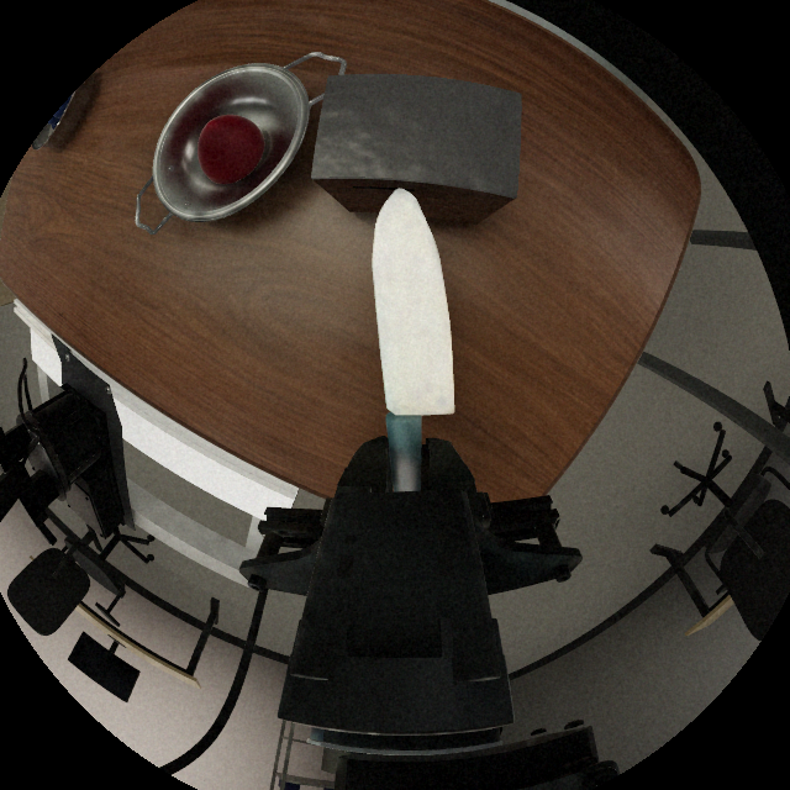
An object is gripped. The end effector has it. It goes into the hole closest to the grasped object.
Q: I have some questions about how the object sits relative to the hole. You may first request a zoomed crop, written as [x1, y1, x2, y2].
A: [270, 90, 580, 400]
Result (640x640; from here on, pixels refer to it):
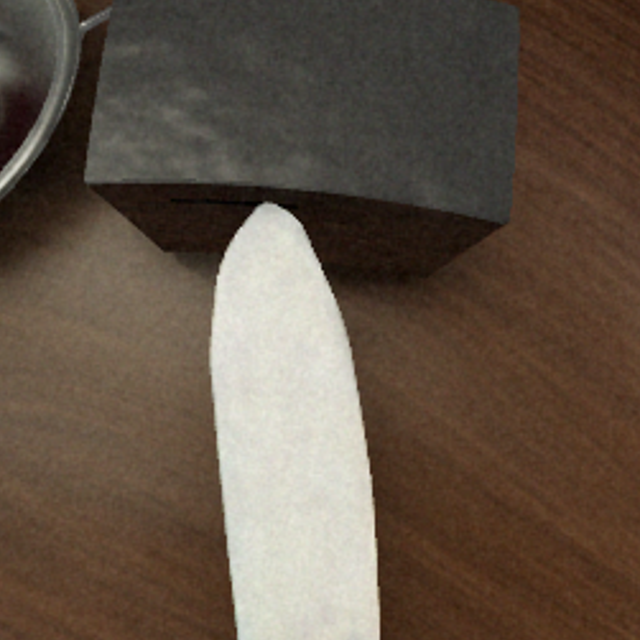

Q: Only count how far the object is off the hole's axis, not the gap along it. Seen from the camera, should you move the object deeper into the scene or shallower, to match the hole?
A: Deeper
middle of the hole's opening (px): [233, 202]
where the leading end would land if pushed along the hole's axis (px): [269, 191]

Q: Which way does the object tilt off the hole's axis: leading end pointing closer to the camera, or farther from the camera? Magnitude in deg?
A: farther, 1°

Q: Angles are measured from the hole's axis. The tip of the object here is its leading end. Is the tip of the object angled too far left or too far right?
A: Too far left

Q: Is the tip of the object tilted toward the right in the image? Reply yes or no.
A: no
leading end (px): [268, 203]
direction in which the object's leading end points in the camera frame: [-0.07, -0.92, -0.38]
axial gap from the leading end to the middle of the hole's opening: 2.2 mm
